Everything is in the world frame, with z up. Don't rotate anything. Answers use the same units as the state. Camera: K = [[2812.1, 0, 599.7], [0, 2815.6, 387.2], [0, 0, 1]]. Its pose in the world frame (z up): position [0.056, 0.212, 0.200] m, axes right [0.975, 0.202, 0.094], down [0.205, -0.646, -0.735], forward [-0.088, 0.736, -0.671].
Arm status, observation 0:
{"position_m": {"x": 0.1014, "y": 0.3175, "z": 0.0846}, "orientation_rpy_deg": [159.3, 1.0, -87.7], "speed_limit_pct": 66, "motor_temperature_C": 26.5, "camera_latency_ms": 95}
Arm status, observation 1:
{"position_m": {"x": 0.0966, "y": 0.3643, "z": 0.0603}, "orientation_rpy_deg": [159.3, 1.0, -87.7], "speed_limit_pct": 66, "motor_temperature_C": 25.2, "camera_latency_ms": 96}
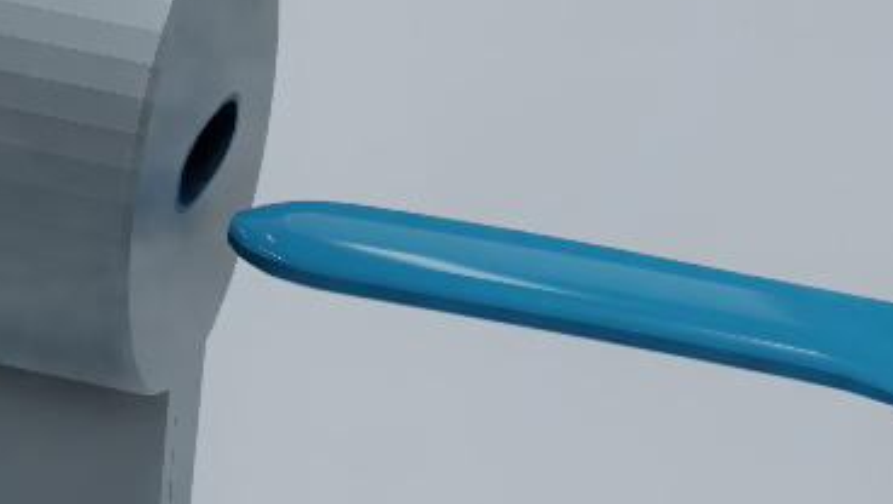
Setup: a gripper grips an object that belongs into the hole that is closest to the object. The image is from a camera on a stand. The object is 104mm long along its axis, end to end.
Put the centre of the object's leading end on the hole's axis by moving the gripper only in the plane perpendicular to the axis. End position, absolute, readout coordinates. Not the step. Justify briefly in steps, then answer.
Now at {"x": 0.0966, "y": 0.3643, "z": 0.0603}
Move by {"x": 0.0000, "y": 0.0021, "z": 0.0047}
x: 0.0966 + 0.0000 = 0.0966
y: 0.3643 + 0.0021 = 0.3664
z: 0.0603 + 0.0047 = 0.0650
=> {"x": 0.0966, "y": 0.3664, "z": 0.0650}
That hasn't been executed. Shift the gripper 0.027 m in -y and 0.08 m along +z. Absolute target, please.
{"x": 0.0966, "y": 0.3373, "z": 0.1403}
